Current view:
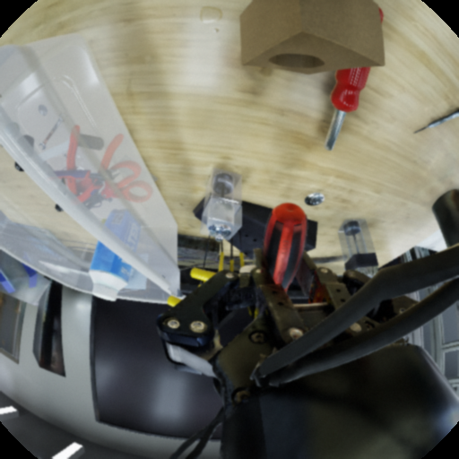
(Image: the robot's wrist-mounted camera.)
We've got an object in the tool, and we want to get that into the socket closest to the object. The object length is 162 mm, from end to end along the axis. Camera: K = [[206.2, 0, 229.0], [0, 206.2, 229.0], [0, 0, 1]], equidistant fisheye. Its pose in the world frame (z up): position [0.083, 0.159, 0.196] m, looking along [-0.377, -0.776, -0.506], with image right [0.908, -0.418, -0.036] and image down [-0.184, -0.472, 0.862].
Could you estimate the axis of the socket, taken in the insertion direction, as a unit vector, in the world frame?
[0.33, 0.82, -0.47]

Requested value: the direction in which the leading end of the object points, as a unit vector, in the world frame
[0.35, 0.87, -0.35]

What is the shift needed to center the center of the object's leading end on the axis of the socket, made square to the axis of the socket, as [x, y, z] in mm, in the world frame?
[0.3, -2.6, -4.3]

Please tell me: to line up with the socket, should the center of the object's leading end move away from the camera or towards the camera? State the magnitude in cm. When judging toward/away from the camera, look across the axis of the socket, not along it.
Hard to tell from this view: somewhere between 0.3 cm towards and 0.7 cm away. I'd look again from closer, or from another side.

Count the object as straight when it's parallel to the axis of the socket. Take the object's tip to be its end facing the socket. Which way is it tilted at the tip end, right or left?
right

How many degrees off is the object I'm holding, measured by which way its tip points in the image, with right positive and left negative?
2.0°

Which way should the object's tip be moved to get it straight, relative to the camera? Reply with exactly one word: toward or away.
away

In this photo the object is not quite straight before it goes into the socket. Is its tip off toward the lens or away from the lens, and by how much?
Toward the lens, 7.8°
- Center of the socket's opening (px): (296,61)
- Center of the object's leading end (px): (290,208)
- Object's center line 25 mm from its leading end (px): (285,237)
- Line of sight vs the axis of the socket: 74.2°
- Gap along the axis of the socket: 9.0 cm
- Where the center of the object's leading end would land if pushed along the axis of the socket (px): (296,59)
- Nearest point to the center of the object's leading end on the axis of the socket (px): (290,204)
